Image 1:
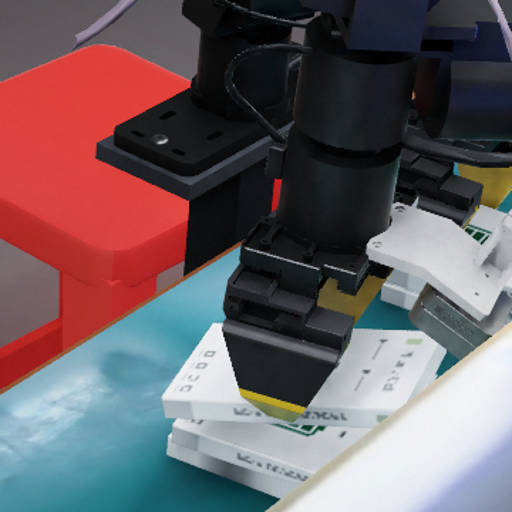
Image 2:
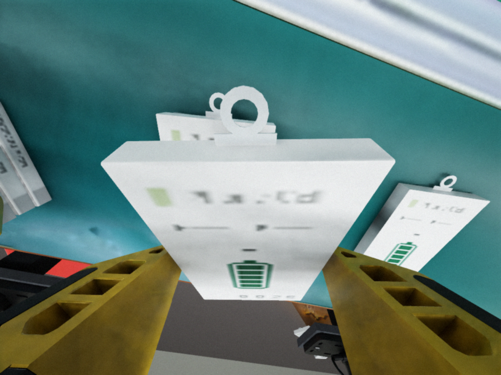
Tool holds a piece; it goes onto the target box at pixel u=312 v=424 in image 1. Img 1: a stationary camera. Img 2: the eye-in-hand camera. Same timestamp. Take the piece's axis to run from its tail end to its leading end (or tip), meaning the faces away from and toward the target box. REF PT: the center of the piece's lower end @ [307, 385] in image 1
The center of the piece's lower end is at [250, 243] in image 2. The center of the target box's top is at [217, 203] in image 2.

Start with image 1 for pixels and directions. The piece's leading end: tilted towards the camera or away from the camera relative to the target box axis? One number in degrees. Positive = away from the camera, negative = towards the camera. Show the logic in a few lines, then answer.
Leading end at [307, 385]
10 mm back along its center line: [304, 368]
If it were straight, that would be at [309, 369]
The difference has a component of 0.7 px away from the camera
At about 1.07 px/mm, that's 0.7 / 1.07 = 0.7 mm
Its tail end leans asin(0.7 / 10) = 4° that way, so its leading end points towards the camera
Answer: -4
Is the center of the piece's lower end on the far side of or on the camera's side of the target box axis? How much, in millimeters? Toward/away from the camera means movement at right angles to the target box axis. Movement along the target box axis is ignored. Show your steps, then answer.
Image 1: leading end at [307, 385], target box at [312, 424]
Image 2: leading end at [250, 243], target box at [217, 203]
Let g be the gap along the axis, d the offset away from image 1's camera, and s the offset to the right in image 1
s ≈ -5.1 mm
In image 1 it looks 20.0 mm out along the axis: 0.82 g + 0.58 d = 20.0
In image 2 it looks 26.0 mm across the axis (right is positive): -0.8 d - 0.6 s = 26.0
Solving: g = 44.7 mm, d = -28.7 mm
Answer: Camera's side, 28.7 mm
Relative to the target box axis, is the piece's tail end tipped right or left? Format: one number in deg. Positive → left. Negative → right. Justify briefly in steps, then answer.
Leading end at [307, 385]
10 mm back along its center line: [304, 368]
If it were straight, that would be at [309, 369]
The difference has a component of 4.4 px left
At about 1.91 px/mm, that's 4.4 / 1.91 = 2.3 mm
Its tail end leans asin(2.3 / 10) = 13° that way, so its leading end points right
Answer: 13
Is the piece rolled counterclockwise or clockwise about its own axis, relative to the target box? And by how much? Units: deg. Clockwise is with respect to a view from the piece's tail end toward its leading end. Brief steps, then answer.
Across its leading end, its midline runs from [191, 380] to [427, 390]
Matched to the target box, that would run from [196, 373] to [422, 397]
So it's rolled about 6° counterclockwise
Answer: Counterclockwise, 6 deg
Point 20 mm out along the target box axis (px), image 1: [316, 394]
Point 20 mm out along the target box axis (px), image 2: [211, 219]
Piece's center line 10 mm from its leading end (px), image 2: [250, 260]
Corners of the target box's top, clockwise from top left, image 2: [154, 112], [276, 125], [255, 259], [179, 253]
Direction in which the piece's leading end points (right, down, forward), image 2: [0.02, -0.68, 0.74]
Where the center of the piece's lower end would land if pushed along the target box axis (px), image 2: [251, 201]
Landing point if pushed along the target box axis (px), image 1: [299, 454]
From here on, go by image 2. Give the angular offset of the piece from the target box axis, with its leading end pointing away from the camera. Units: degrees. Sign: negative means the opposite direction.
-13
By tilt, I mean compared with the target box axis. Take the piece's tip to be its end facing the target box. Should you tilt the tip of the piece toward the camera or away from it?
away
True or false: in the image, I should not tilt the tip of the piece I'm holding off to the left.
True
